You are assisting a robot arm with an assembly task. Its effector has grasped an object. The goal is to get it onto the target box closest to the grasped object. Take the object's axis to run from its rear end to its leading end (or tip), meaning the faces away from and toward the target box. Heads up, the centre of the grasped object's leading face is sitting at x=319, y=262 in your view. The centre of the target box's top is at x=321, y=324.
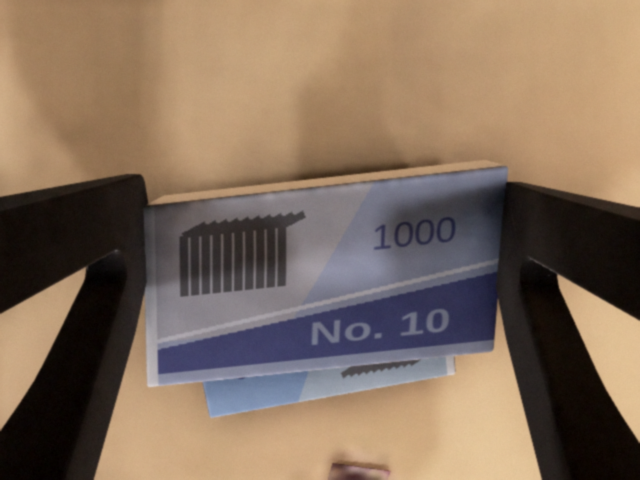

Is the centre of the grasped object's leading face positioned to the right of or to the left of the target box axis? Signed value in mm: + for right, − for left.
0
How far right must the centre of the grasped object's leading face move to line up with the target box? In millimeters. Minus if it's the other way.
0
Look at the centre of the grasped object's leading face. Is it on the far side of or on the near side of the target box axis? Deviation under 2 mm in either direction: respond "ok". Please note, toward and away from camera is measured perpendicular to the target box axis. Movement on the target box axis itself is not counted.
Near side
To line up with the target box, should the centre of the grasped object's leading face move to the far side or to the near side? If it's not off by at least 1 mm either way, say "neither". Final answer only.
Far side
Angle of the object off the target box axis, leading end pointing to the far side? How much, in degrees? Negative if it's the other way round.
1.0
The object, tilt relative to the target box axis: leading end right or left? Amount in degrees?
0.7° left
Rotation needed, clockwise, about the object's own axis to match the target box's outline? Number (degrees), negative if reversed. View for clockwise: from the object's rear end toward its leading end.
-3.9
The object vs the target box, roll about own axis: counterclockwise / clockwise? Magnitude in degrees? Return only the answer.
3.9° clockwise
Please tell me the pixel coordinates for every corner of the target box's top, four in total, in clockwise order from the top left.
x=171, y=265, x=443, y=219, x=464, y=380, x=209, y=420
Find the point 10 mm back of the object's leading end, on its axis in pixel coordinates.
x=320, y=276
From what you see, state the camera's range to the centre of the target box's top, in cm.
11.8 cm
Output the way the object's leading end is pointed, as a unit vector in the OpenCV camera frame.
[-0.01, -0.21, 0.98]
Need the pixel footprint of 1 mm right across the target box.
4.9
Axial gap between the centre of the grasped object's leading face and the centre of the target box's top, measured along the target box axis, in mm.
4 mm
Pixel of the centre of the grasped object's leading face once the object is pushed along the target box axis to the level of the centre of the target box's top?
x=320, y=256
